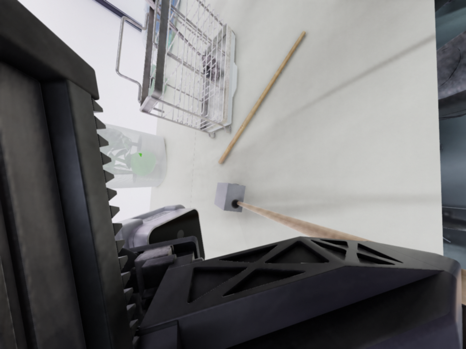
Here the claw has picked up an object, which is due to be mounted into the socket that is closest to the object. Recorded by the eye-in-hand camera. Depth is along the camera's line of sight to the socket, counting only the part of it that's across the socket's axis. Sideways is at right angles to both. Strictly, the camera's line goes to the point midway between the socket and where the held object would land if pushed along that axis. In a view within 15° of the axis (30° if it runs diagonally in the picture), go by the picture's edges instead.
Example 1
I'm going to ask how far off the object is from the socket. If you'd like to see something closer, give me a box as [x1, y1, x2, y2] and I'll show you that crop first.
[190, 170, 290, 270]
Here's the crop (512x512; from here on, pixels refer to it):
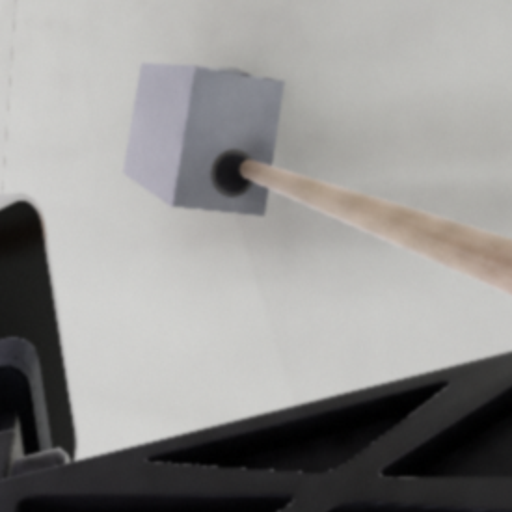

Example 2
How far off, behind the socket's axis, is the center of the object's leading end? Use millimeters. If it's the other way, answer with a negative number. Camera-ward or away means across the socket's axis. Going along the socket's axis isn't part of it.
2

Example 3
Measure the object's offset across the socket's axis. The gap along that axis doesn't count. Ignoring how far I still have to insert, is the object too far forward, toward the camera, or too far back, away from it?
It's too far back.

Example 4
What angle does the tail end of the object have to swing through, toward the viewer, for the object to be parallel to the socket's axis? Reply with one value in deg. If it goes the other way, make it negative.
0

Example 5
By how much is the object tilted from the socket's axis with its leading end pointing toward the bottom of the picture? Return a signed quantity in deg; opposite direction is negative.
0

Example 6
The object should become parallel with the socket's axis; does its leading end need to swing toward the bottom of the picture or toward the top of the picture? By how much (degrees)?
0°

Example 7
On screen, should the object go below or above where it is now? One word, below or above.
below

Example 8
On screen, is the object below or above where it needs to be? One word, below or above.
above

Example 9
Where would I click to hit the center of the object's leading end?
(247, 168)

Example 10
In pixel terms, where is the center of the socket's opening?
(233, 173)

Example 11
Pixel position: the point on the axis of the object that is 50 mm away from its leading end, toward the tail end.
(344, 204)

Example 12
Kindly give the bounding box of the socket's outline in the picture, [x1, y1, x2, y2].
[215, 153, 251, 192]

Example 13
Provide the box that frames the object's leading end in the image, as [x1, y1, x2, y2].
[239, 159, 256, 178]

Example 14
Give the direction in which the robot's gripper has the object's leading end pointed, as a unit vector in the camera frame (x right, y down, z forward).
[-0.34, 0.05, 0.94]

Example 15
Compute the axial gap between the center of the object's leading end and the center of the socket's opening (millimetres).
3 mm

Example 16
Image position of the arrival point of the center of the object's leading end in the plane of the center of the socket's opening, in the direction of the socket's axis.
(242, 166)
